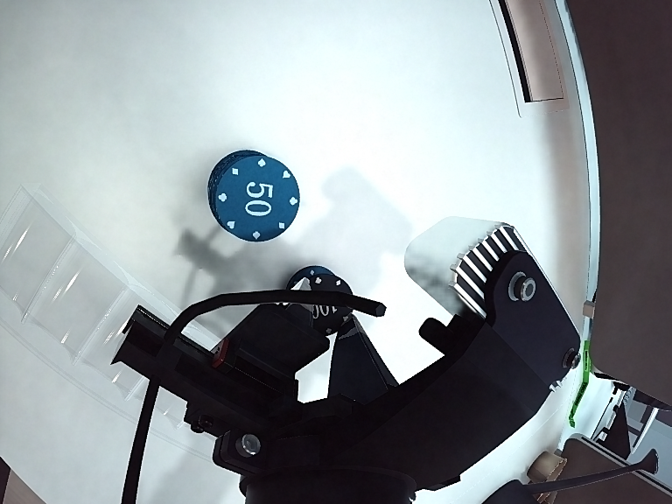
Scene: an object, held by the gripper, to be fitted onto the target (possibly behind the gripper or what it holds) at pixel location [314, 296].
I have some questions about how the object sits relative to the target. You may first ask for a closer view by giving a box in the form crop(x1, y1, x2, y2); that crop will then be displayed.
crop(230, 230, 380, 380)
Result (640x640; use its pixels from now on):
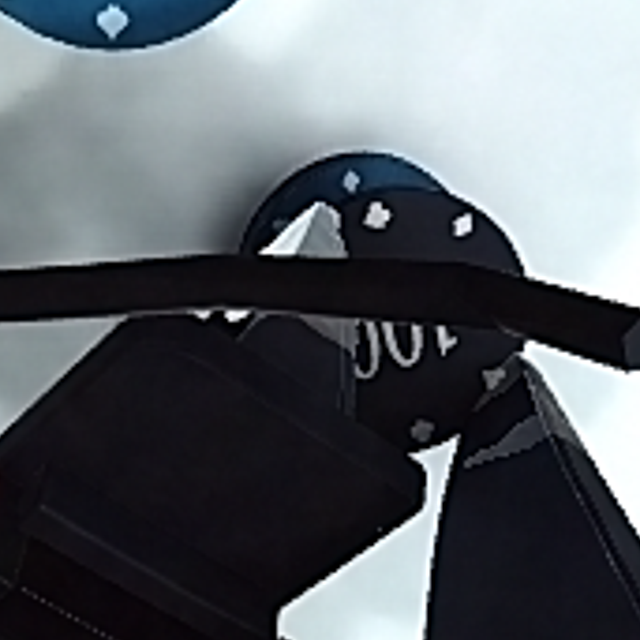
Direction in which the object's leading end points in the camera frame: [-0.34, -0.16, 0.93]
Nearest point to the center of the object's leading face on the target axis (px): (421, 334)
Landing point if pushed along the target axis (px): (336, 268)
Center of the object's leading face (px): (393, 320)
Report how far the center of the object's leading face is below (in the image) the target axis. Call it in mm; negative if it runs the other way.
-2.8
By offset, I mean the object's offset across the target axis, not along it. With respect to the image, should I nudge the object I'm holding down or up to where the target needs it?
down
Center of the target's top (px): (362, 282)
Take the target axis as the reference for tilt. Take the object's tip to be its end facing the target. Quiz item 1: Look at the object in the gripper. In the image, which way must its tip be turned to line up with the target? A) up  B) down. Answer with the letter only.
A
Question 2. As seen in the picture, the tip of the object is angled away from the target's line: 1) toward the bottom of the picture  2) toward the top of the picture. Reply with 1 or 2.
1
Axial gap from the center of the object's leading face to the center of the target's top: 23.0 mm
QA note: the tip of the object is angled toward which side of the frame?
Right
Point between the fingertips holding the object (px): (403, 314)
